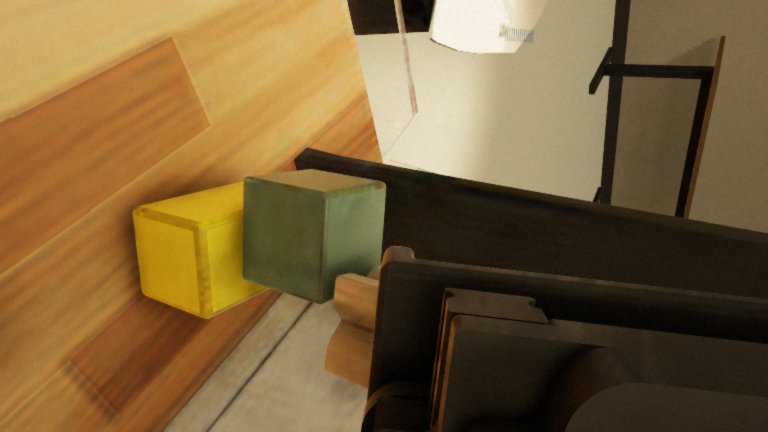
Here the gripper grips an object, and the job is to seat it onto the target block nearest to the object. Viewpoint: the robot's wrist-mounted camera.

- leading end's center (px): (356, 314)
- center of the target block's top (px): (357, 240)
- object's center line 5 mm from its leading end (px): (371, 319)
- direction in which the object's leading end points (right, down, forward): [-0.85, -0.18, 0.49]
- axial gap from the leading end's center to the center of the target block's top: 4 mm
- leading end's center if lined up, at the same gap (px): (370, 243)
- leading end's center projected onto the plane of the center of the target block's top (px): (343, 309)

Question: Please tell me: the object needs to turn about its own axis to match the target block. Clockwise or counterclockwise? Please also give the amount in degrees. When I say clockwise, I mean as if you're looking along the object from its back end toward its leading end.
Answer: 7° counterclockwise

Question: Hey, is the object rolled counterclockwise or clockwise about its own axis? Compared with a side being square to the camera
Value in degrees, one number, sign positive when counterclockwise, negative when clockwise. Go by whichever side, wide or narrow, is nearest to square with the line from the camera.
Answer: 21

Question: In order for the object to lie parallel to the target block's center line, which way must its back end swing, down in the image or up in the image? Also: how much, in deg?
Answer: 0°
